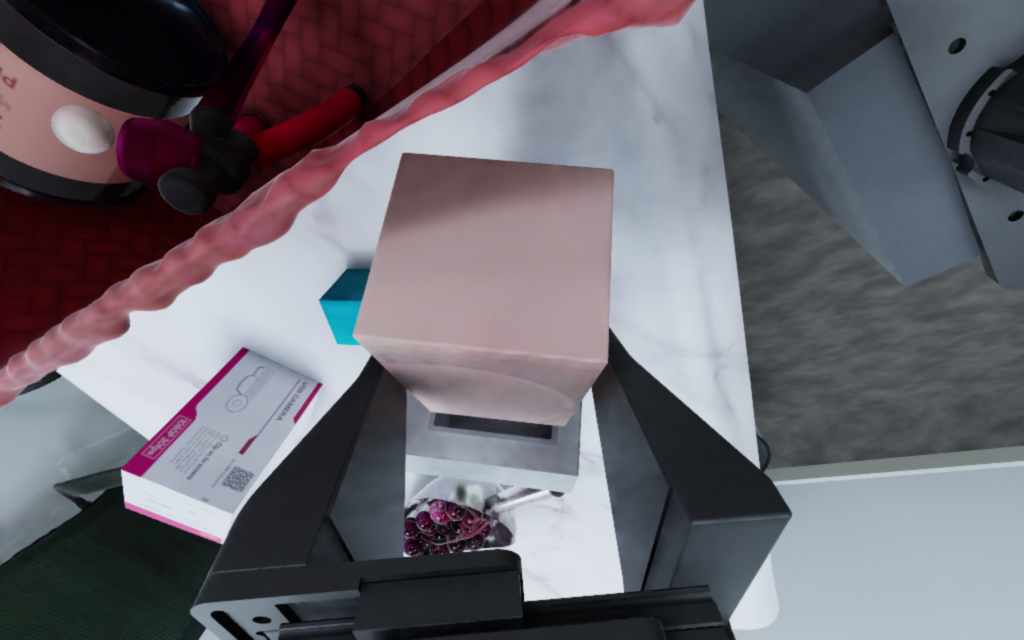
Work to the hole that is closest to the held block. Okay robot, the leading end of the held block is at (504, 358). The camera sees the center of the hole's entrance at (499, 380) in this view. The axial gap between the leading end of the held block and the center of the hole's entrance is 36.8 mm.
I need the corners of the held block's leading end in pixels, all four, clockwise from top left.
(450, 297), (572, 309), (565, 427), (429, 412)
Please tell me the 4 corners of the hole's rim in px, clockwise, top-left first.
(455, 329), (560, 339), (551, 439), (433, 425)
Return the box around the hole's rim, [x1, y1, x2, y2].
[433, 329, 560, 439]
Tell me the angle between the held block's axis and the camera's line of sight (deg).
17.2°
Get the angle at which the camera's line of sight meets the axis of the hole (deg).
23.7°
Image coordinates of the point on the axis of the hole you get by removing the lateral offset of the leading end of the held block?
(494, 349)
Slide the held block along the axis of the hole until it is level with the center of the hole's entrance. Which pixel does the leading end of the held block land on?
(508, 388)
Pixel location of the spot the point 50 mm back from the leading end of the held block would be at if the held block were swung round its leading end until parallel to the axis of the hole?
(496, 298)
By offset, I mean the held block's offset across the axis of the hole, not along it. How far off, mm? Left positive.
-4.0 mm
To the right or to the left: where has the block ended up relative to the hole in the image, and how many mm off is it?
To the right, 4.0 mm
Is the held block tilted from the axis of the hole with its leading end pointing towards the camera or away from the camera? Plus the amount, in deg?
away, 9.3°
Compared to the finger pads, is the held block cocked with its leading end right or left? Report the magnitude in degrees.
left, 0.1°
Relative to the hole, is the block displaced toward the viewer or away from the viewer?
Toward the viewer
